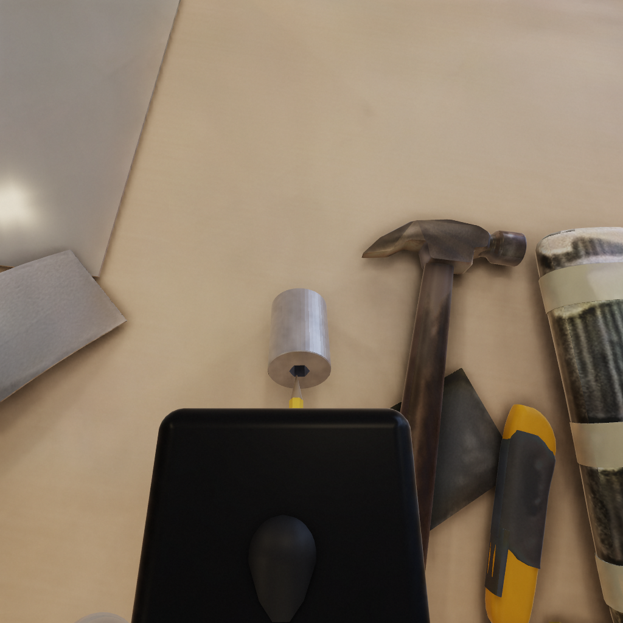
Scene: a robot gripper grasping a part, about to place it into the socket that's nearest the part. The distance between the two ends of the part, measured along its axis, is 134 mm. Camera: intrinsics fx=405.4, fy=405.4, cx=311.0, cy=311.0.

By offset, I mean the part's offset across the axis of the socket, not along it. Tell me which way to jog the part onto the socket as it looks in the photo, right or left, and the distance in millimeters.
Right, 2 millimeters
